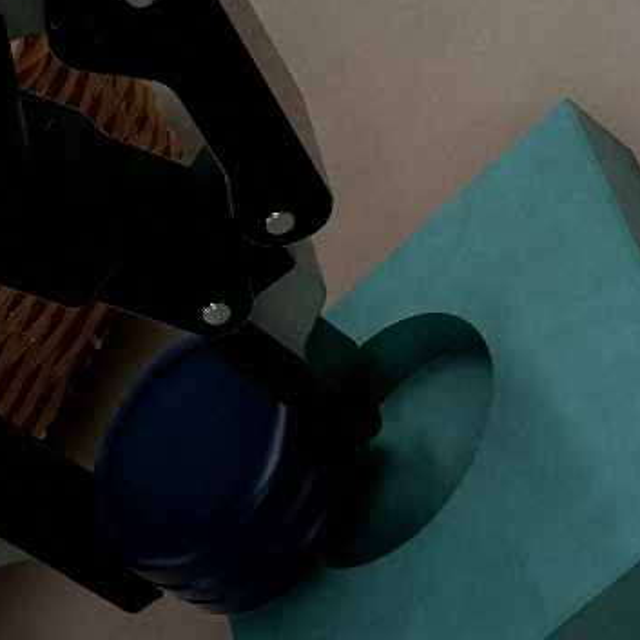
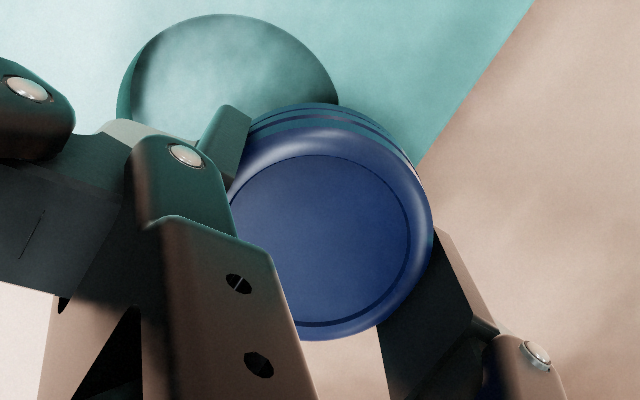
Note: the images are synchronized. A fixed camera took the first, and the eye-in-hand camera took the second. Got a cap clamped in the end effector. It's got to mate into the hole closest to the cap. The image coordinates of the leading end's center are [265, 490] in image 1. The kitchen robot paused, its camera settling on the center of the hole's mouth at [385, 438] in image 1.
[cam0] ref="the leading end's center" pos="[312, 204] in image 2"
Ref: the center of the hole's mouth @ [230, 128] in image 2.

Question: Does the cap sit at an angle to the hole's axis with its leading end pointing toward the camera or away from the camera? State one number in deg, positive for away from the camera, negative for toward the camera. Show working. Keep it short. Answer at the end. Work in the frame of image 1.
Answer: If it were straight, the cap would be seen about 56° from end-on
It's seen about 50° from end-on
Its tail end leans 56 - 50 = 6° toward the camera, so its leading end points away from the camera
Final answer: 6
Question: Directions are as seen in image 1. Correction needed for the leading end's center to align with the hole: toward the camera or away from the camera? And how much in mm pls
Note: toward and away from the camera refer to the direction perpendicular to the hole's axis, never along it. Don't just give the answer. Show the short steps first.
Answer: Image 1: leading end at [265, 490], hole at [385, 438]
Image 2: leading end at [312, 204], hole at [230, 128]
Let g be the gap along the axis, d the offset away from image 1's camera, and s the offset downward in image 1
s ≈ 18.1 mm
In image 1 it looks 11.7 mm out along the axis: 0.81 g + 0.59 d - 0.01 s = 11.7
In image 2 it looks 11.1 mm out along the axis: 0.37 g + 0.9 d - 0.22 s = 11.1
Solving: g = 3.5 mm, d = 15.3 mm
Final answer: toward, 15.3 mm
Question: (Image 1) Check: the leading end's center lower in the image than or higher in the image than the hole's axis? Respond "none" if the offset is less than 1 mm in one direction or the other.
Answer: lower
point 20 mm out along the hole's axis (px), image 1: [300, 380]
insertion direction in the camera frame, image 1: [0.66, 0.49, 0.57]
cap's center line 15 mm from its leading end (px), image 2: [314, 234]
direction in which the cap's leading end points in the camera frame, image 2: [-0.03, -0.38, 0.93]
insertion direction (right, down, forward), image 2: [-0.04, -0.46, 0.88]
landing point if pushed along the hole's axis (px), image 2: [312, 196]
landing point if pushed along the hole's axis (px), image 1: [281, 500]
